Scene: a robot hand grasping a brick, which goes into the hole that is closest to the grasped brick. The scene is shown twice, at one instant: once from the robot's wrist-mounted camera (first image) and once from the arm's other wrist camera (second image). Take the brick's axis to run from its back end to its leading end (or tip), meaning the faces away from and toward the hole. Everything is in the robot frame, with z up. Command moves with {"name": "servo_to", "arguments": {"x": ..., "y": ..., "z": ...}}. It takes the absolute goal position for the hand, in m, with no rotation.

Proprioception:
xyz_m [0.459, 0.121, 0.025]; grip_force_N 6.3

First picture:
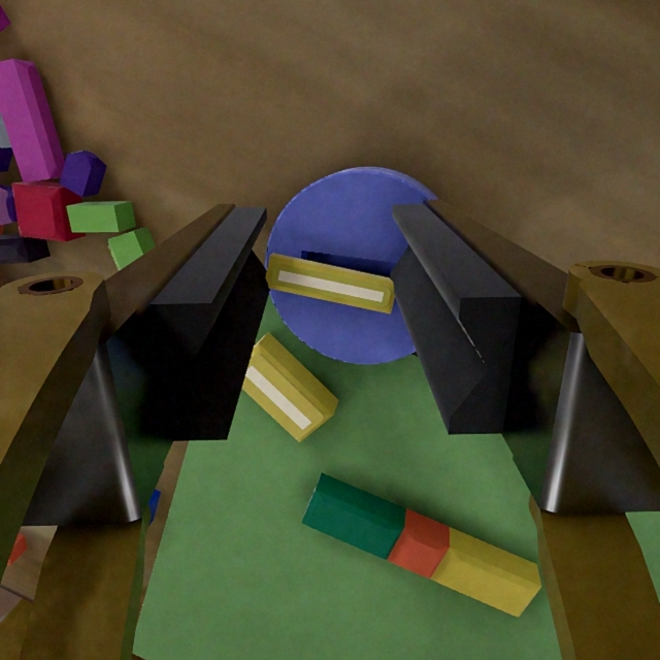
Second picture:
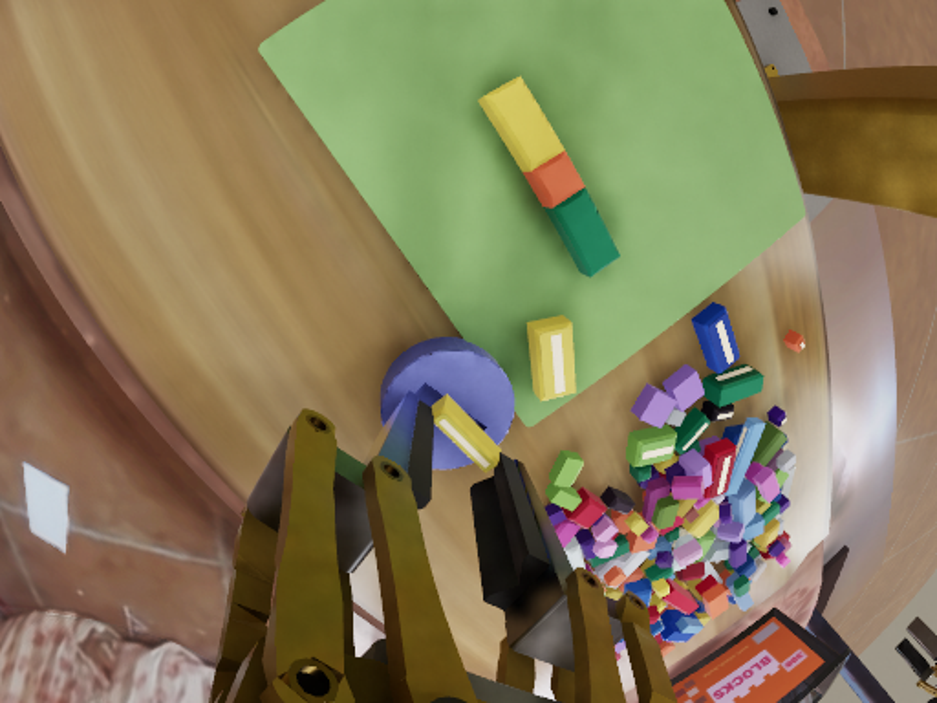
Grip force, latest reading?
6.3 N
